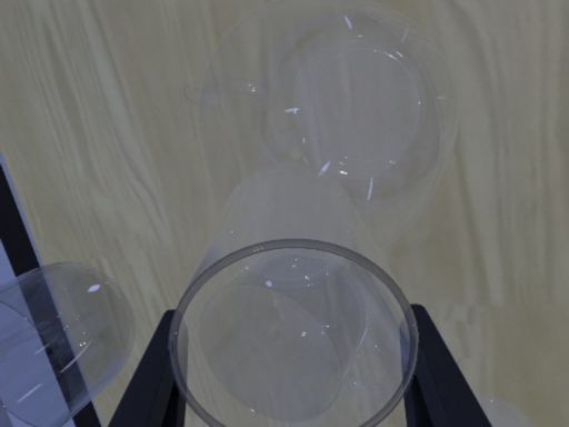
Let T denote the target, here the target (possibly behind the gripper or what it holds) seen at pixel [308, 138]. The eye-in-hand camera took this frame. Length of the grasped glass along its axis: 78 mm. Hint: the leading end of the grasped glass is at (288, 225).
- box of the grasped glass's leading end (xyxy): [224, 161, 353, 282]
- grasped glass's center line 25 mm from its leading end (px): (289, 253)
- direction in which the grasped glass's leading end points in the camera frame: [0.00, -0.34, 0.94]
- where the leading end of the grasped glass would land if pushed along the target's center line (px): (312, 204)
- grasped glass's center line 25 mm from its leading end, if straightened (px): (255, 254)
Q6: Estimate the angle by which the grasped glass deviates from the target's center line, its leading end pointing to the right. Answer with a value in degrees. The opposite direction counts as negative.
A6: -26
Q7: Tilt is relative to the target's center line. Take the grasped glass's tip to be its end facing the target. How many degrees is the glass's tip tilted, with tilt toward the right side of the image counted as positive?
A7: -26°
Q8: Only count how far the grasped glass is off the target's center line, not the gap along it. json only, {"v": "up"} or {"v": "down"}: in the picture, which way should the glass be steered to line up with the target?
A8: {"v": "up"}
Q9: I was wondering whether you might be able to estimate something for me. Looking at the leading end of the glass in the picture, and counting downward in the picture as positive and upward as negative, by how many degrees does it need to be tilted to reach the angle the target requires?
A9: -3°
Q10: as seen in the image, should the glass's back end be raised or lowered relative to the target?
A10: it should be lowered.
